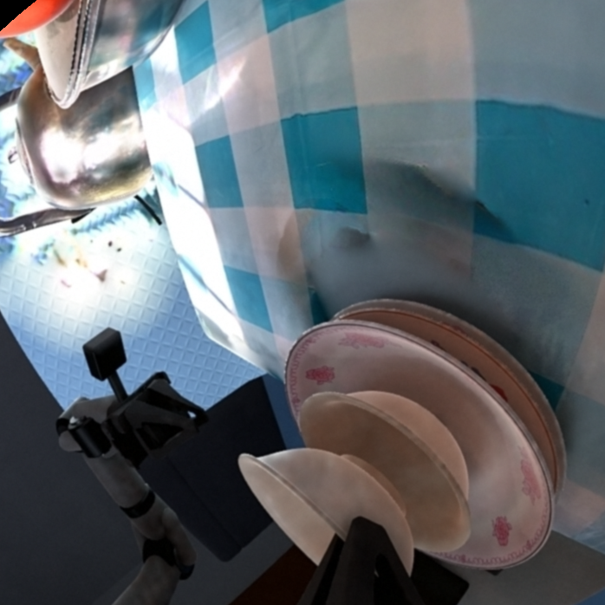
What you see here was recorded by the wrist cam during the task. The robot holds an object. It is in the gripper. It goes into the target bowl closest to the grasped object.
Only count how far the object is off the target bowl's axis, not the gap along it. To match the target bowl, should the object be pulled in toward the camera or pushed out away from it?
Pulled in
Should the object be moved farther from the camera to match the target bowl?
No
